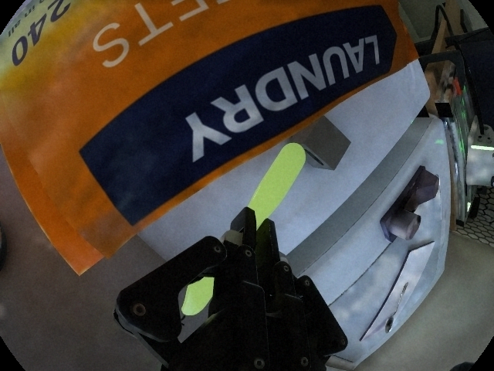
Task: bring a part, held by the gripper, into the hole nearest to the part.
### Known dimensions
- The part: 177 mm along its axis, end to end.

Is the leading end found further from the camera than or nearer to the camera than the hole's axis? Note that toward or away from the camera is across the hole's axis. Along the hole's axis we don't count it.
Nearer

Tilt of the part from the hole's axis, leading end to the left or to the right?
Left

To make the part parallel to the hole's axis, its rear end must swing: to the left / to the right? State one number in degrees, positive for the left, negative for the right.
2

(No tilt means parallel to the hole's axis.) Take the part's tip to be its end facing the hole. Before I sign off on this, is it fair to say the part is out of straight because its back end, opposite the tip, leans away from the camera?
No

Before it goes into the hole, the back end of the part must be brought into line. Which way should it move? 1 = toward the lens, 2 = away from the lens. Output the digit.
2

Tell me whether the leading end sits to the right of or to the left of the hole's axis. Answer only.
Left

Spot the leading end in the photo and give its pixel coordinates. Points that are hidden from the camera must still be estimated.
(300, 145)

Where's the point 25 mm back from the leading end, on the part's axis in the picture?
(283, 171)

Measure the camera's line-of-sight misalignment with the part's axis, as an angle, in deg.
71°

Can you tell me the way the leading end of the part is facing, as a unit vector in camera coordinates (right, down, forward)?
[0.56, -0.83, 0.02]

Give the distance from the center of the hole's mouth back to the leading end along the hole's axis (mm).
2 mm

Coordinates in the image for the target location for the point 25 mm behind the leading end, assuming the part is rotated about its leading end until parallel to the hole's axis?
(282, 171)

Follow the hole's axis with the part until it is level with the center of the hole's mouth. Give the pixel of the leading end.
(302, 143)

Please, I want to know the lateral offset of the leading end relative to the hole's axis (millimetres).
21 mm
